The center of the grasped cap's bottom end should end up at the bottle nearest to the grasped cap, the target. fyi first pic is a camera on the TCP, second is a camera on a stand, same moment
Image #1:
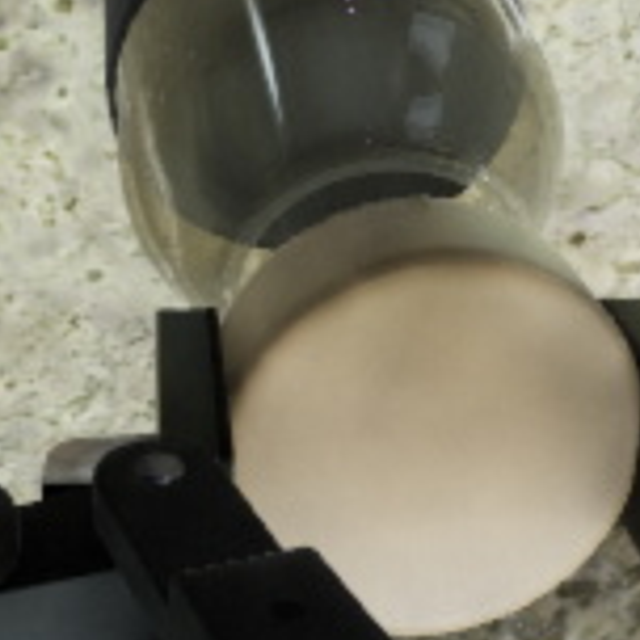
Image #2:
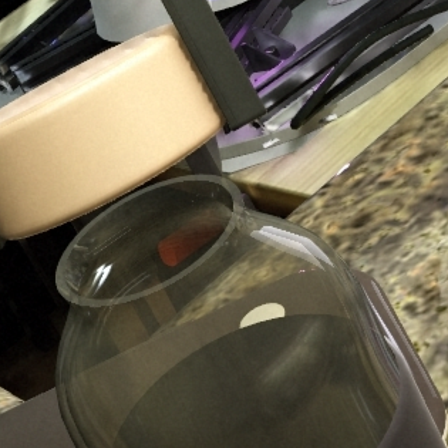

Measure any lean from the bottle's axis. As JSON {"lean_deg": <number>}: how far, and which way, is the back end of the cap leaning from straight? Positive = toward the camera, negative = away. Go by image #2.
{"lean_deg": -17}
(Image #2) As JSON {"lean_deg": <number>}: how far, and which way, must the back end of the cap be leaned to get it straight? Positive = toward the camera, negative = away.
{"lean_deg": 17}
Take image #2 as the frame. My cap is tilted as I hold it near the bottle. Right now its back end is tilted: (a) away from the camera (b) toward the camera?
a
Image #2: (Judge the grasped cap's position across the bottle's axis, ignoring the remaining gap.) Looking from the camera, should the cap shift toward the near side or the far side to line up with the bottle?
Far side
